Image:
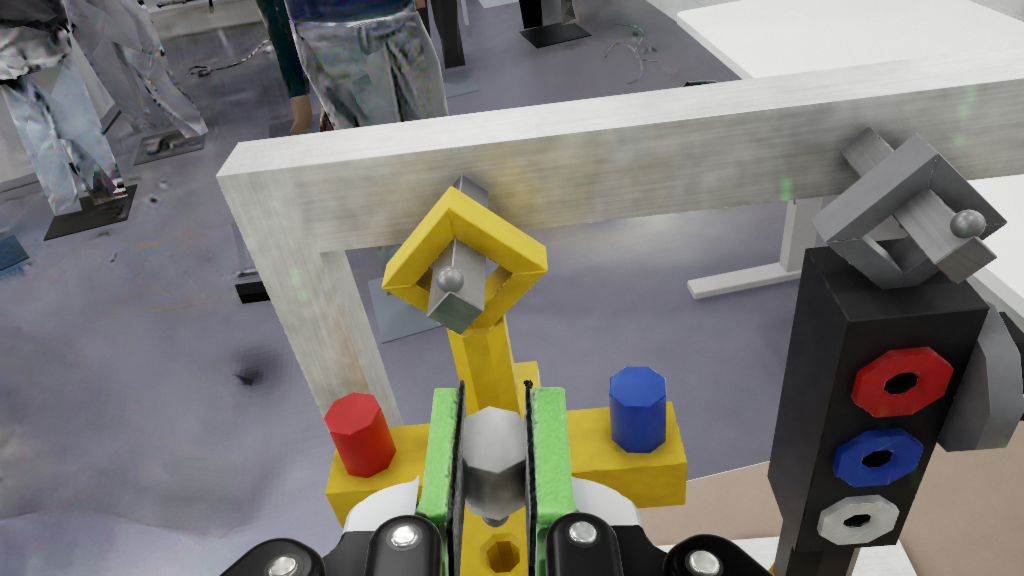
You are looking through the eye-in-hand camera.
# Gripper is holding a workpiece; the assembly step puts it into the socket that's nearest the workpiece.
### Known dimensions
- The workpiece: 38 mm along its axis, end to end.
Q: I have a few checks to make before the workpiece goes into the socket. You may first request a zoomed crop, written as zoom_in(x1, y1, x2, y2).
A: zoom_in(420, 396, 600, 576)
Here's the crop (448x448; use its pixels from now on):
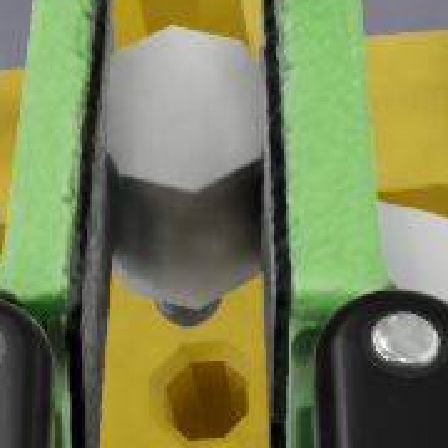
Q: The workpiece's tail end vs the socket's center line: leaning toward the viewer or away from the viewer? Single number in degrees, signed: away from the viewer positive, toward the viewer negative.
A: -8
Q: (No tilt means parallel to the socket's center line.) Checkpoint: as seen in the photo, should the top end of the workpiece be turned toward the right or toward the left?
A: left
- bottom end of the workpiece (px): [188, 311]
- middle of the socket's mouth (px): [204, 392]
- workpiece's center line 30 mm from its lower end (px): [184, 153]
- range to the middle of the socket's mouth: 19.6 cm
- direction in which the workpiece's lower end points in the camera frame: [0.00, 0.71, 0.70]
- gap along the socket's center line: 1.55 cm
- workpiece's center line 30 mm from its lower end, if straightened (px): [141, 122]
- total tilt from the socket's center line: 10°
